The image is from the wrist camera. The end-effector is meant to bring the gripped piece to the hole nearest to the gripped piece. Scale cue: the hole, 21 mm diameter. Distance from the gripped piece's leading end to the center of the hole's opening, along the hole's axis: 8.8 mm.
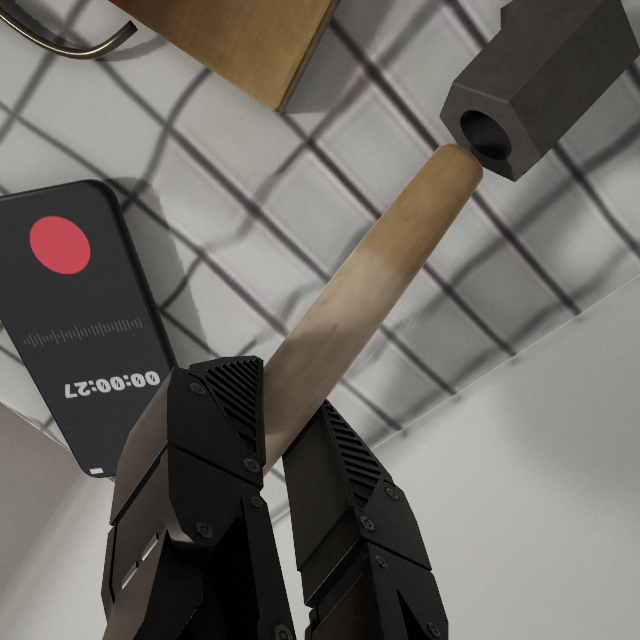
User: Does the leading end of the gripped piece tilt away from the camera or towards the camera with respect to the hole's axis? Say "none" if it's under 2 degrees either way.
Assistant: Towards
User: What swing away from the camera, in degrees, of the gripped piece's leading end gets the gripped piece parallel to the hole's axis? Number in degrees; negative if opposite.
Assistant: 8
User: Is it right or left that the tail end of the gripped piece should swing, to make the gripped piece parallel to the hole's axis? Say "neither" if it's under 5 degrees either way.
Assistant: Left
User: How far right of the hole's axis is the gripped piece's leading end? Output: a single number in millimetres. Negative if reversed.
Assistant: -0.2
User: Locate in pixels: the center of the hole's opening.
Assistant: [485, 136]
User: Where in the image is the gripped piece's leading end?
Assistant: [466, 155]
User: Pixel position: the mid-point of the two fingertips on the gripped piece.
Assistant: [271, 403]
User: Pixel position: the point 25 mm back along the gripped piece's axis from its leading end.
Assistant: [419, 217]
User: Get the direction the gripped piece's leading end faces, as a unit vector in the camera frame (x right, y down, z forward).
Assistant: [0.59, -0.79, -0.19]
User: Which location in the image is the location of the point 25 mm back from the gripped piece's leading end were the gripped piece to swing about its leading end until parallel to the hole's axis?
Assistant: [414, 210]
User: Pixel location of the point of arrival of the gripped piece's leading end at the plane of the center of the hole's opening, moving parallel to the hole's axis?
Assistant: [484, 135]
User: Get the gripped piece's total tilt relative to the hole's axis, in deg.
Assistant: 10
